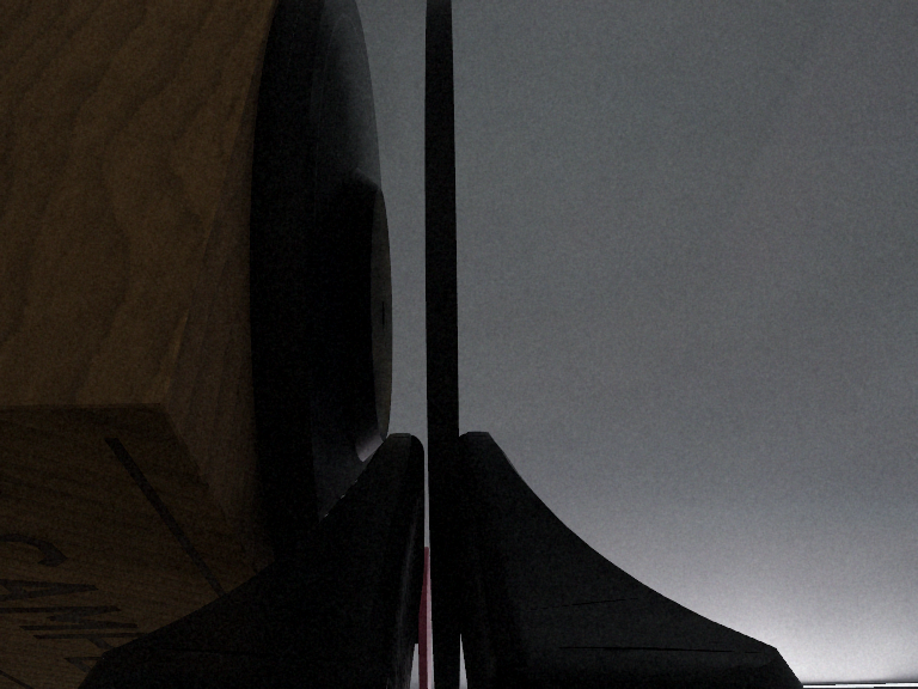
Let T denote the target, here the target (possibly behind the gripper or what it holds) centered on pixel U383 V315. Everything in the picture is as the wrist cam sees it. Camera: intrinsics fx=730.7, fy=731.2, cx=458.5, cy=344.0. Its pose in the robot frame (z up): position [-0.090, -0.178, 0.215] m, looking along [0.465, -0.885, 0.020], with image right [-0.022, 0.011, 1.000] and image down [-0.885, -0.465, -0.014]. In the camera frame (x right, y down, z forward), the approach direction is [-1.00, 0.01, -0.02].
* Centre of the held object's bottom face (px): (435, 349)
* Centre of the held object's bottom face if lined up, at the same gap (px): (435, 314)
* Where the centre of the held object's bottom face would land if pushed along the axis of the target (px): (378, 349)
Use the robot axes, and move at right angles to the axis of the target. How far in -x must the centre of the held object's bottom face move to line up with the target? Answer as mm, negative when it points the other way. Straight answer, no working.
-14
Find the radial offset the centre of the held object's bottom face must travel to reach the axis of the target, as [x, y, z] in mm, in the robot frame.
[13.9, -8.4, 0.0]
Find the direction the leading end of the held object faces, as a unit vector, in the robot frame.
[0.00, 0.00, -1.00]
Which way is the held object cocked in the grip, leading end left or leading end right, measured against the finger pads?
Left
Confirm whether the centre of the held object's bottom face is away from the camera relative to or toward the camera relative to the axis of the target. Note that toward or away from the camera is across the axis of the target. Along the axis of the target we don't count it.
Toward
